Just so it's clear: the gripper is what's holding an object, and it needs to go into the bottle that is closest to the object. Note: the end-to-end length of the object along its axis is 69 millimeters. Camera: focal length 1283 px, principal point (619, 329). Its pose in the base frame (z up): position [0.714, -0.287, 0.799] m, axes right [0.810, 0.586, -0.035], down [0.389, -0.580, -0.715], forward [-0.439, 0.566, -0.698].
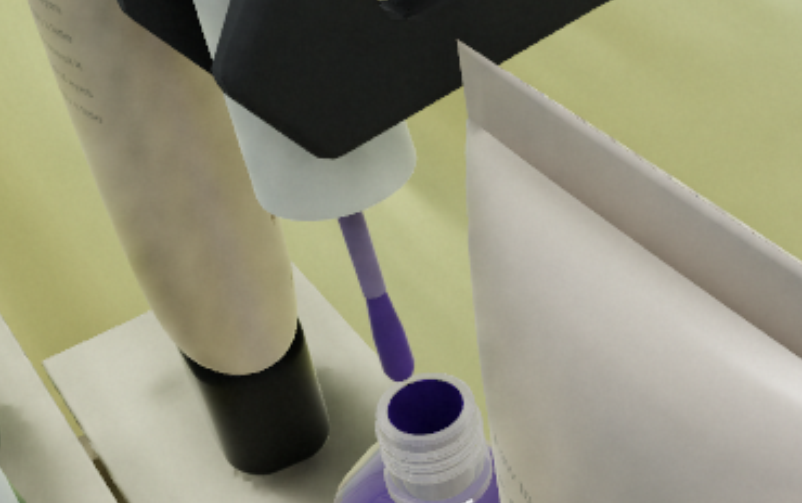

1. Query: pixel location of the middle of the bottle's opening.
(425, 406)
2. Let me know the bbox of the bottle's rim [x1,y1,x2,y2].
[388, 379, 462, 433]
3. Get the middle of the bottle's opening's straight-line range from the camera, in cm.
15.7 cm
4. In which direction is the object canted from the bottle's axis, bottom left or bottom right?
right
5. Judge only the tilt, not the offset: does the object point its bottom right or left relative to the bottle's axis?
right
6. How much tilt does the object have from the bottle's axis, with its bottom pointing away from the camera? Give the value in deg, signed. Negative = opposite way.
-8
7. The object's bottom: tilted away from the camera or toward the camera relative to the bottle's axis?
toward
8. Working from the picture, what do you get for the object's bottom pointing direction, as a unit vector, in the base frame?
[0.15, -0.03, -0.99]
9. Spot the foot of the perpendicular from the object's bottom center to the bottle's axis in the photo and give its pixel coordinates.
(420, 383)
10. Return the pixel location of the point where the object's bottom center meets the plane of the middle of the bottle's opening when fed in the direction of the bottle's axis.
(406, 397)
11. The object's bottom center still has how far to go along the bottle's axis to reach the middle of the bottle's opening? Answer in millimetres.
4.0 mm
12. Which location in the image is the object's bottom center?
(401, 374)
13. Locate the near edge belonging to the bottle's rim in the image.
(431, 433)
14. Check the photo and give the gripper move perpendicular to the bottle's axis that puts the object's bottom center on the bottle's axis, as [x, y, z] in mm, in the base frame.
[2.8, 0.2, 0.0]
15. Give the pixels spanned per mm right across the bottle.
8.4
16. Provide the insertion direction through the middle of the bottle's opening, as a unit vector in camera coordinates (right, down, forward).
[0.03, 0.72, 0.70]
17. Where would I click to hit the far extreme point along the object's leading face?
(399, 364)
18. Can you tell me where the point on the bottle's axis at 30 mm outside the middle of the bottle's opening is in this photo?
(384, 213)
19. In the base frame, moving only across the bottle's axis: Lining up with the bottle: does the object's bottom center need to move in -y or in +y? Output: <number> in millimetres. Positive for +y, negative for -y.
0.2
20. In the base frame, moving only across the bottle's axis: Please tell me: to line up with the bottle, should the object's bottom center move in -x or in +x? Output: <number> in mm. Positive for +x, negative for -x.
2.8
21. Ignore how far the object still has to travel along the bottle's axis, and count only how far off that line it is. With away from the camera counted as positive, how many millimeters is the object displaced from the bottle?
2.1 mm
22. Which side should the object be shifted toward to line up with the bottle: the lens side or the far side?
the lens side
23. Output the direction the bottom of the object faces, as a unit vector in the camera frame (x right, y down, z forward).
[0.14, 0.78, 0.61]
